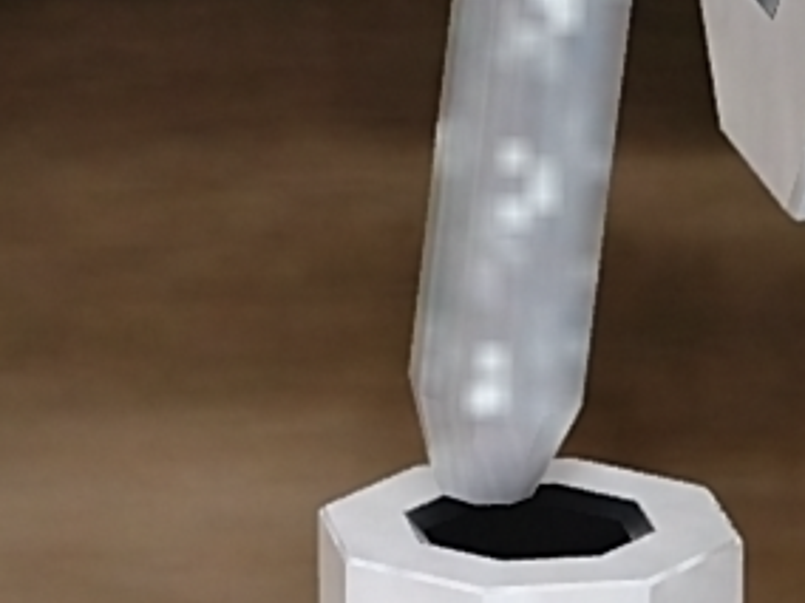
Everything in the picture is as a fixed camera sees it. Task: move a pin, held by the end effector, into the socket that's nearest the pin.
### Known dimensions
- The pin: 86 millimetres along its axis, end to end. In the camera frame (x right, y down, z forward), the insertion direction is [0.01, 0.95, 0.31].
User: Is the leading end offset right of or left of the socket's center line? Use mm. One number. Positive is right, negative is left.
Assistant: -3
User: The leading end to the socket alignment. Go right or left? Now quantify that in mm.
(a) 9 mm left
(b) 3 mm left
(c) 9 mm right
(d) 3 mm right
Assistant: d
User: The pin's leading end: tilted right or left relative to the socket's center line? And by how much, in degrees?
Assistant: Left, 6.1 deg
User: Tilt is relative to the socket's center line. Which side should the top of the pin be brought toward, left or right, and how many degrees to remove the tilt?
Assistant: Left, 6.1°
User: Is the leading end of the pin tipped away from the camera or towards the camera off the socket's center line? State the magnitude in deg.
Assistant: Away, 0.2 deg
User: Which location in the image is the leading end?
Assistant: (482, 491)
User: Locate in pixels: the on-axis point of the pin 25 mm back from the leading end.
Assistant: (534, 56)
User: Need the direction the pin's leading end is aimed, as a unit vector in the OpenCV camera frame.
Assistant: [-0.10, 0.94, 0.31]
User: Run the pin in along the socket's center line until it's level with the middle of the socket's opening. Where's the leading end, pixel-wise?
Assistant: (482, 520)
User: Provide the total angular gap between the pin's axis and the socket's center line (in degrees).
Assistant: 6.1 deg
